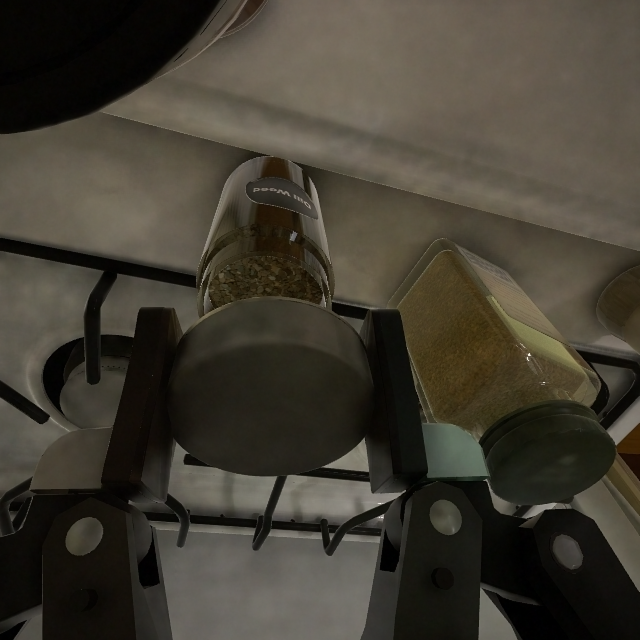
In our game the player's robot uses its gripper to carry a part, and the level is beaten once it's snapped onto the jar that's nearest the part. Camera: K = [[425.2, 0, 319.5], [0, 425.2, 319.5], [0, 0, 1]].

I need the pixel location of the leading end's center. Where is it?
(273, 373)
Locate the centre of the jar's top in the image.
(265, 311)
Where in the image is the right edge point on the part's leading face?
(367, 374)
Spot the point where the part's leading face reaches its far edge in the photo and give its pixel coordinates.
(270, 433)
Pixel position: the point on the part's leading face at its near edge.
(276, 294)
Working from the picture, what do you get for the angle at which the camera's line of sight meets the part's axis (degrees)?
46 degrees
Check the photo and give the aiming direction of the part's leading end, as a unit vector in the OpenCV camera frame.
[-0.08, -0.62, 0.78]
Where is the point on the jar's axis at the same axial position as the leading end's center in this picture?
(262, 381)
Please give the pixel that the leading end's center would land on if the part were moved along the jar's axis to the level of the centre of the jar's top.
(274, 304)
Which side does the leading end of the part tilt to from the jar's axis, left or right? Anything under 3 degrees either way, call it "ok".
ok
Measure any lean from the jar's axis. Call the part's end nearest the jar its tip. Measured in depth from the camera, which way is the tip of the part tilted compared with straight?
Toward the camera
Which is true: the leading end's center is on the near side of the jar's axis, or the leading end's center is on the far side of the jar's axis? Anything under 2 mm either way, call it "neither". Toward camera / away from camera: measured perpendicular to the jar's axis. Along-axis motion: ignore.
near side
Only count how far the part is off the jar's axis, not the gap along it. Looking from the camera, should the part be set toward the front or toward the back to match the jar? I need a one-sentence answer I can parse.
It should be set toward the back.
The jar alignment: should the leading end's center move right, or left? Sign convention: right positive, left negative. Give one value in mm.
-2.5
